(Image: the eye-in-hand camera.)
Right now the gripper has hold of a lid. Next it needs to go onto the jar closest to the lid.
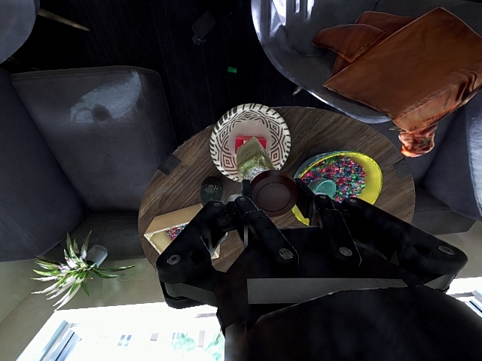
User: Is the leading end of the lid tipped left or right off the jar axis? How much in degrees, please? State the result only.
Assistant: 0°
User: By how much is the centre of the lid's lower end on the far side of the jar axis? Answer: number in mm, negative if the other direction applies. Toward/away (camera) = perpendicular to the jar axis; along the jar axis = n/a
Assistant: -10.4
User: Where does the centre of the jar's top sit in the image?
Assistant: (259, 180)
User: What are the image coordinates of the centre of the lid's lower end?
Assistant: (271, 190)
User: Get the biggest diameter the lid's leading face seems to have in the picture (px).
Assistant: 47
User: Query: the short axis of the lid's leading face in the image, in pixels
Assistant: 39
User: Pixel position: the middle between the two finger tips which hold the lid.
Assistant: (270, 187)
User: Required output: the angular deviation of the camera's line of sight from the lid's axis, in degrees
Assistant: 34
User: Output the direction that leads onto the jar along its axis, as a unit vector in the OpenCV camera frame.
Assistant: [-0.03, -0.48, 0.88]
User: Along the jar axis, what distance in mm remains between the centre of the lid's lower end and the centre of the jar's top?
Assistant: Can't tell exactly at this size: roughly 35 to 57 mm. A closer look would settle it.
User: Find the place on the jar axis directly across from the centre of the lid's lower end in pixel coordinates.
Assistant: (264, 201)
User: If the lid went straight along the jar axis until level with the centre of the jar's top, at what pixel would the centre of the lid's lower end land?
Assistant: (264, 170)
